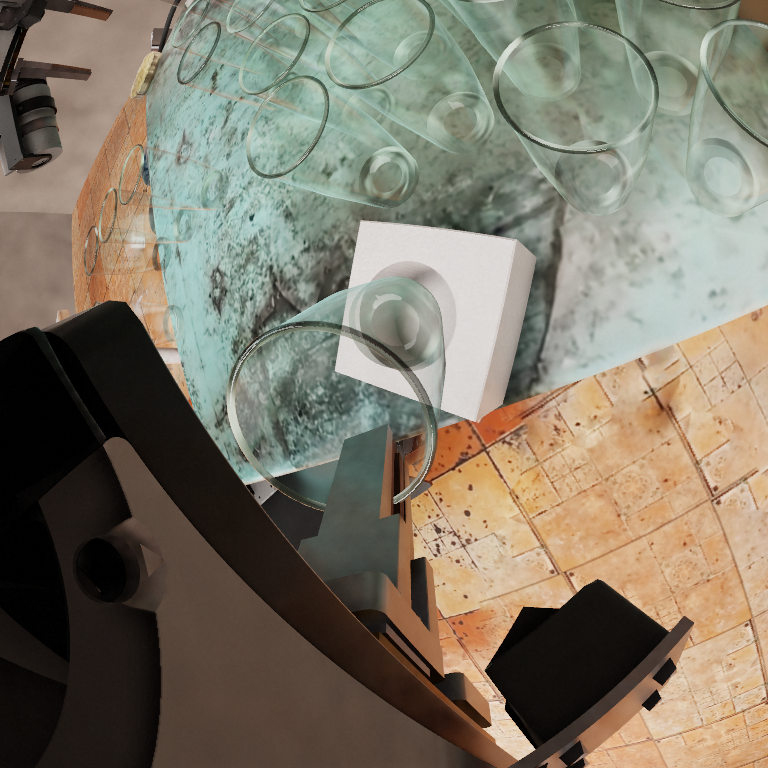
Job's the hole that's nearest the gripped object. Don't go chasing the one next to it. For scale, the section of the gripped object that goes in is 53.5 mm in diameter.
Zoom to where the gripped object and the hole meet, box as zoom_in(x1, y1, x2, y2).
zoom_in(100, 160, 560, 620)
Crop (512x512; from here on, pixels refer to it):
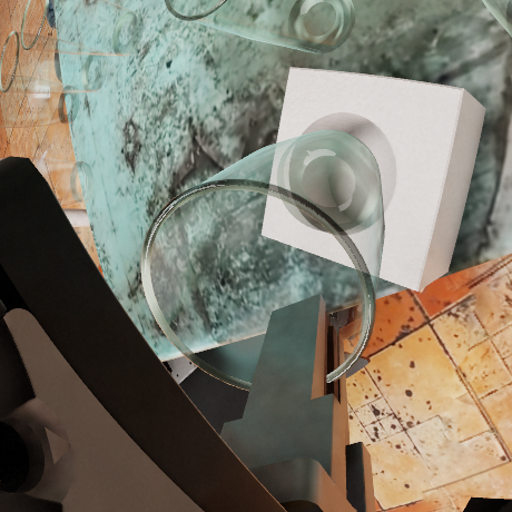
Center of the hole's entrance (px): [339, 173]
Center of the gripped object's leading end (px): [331, 178]
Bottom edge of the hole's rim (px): [337, 235]
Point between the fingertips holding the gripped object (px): [308, 326]
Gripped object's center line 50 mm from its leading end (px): [304, 216]
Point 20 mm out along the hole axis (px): [316, 172]
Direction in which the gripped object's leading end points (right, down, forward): [0.22, -0.42, 0.88]
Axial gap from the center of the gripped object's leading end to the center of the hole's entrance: 10.7 mm
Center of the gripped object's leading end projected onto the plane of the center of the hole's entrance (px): [342, 178]
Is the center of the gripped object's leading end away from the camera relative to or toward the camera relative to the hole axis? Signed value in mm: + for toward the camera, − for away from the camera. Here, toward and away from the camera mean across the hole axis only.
2.0
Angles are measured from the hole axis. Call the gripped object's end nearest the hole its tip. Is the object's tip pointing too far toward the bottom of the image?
No
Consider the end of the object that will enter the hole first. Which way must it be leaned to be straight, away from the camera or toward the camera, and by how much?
Toward the camera, 20.0°
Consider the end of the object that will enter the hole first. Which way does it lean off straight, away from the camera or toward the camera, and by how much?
Away from the camera, 20.0°
